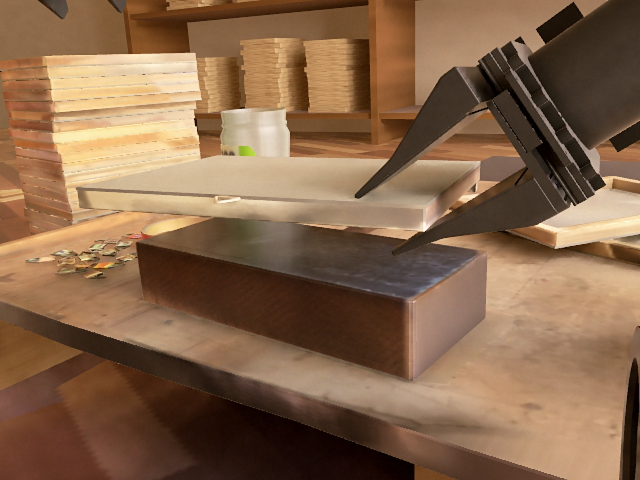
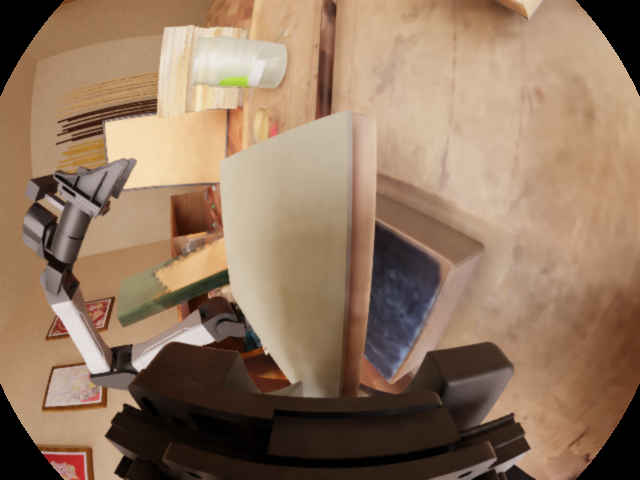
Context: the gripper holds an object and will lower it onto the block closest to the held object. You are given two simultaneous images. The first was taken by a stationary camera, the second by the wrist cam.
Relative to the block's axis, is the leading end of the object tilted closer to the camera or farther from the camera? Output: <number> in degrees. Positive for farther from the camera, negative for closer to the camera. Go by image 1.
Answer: -1

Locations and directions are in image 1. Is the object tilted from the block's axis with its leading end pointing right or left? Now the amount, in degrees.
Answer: left, 1°

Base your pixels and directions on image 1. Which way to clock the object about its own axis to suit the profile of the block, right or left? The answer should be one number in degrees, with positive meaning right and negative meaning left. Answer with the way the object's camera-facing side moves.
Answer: -13
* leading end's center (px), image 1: [293, 193]
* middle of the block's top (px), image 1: [297, 246]
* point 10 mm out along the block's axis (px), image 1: [296, 232]
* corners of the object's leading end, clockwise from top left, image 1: [78, 208], [218, 171], [479, 180], [425, 232]
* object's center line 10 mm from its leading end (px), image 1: [292, 178]
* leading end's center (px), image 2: [267, 255]
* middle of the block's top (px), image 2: [309, 246]
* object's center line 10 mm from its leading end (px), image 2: [255, 258]
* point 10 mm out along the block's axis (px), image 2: [299, 248]
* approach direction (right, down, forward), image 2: [0.84, -0.17, 0.52]
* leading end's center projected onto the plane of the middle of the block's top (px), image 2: [309, 246]
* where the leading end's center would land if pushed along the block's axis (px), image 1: [296, 246]
